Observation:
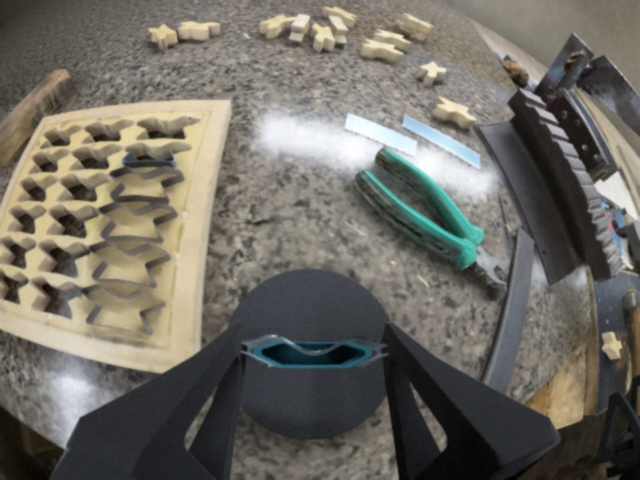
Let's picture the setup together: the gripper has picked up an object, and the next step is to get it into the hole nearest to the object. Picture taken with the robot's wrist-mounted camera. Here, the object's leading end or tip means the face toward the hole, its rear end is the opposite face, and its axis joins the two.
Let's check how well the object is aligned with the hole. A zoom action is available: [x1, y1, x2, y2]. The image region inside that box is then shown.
[240, 190, 480, 430]
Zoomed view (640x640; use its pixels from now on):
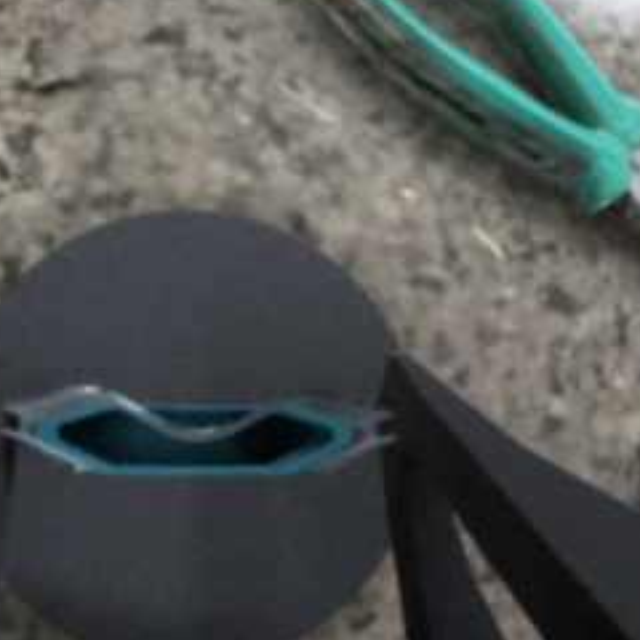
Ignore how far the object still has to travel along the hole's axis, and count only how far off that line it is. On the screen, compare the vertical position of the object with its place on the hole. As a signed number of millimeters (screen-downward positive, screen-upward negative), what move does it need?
+1.4 mm
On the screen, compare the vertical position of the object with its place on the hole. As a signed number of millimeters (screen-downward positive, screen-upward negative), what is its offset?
-1.4 mm
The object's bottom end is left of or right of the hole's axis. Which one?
left
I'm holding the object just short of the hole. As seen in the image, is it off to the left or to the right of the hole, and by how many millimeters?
To the left, 6.1 mm
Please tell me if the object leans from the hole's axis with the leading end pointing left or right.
right
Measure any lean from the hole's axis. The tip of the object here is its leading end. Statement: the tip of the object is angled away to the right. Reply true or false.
true
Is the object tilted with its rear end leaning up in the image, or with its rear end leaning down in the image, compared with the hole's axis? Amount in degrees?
5 degrees up
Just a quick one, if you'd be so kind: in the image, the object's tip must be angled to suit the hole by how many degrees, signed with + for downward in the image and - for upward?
-5°
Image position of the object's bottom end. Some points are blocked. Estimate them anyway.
(197, 440)
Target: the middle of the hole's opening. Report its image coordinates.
(199, 440)
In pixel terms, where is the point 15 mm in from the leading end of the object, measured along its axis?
(198, 435)
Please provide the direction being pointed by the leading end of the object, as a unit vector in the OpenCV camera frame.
[-0.03, 0.45, 0.89]
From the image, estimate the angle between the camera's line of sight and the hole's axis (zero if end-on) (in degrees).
10
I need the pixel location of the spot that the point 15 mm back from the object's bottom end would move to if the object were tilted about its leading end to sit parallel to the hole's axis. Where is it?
(214, 444)
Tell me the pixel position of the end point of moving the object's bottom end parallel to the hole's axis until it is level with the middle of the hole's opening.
(171, 433)
